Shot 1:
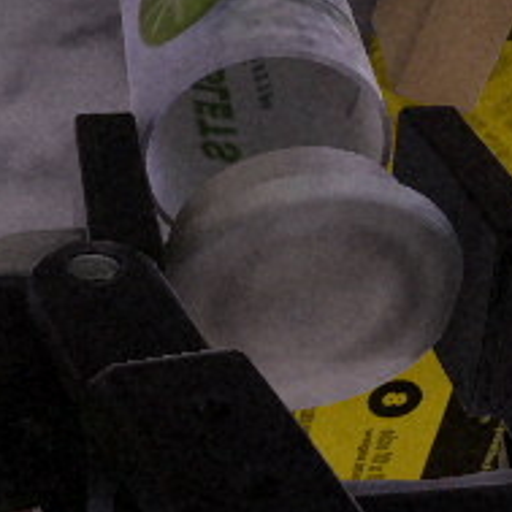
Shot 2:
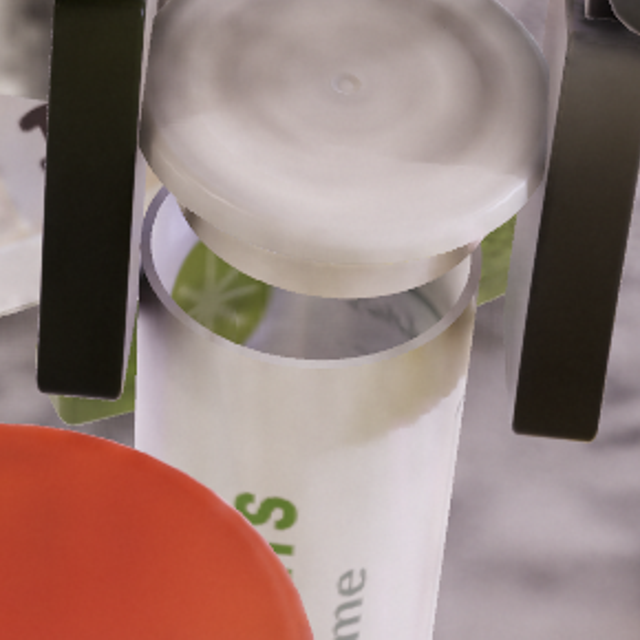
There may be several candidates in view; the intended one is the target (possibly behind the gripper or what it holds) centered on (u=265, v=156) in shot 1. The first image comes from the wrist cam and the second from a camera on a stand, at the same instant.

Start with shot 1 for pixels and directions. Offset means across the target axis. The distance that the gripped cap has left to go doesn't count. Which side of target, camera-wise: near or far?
Far.
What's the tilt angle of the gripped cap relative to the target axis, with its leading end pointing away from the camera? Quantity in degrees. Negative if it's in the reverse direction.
-4
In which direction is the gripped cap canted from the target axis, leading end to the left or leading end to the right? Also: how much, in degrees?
left, 1°
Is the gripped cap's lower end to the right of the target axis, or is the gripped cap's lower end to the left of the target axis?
right
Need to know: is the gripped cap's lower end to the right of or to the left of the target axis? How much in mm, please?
right, 0.6 mm
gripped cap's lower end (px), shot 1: (289, 239)
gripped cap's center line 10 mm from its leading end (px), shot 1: (304, 306)
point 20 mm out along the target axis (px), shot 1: (291, 275)
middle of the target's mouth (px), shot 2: (310, 246)
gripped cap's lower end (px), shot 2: (334, 176)
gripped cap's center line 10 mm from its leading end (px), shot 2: (344, 91)
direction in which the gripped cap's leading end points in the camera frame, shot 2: [-0.05, 0.71, 0.70]
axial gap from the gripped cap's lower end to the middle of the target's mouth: 11.0 mm
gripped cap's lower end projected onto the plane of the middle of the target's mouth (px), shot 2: (326, 271)
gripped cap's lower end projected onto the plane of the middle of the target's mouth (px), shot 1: (275, 176)
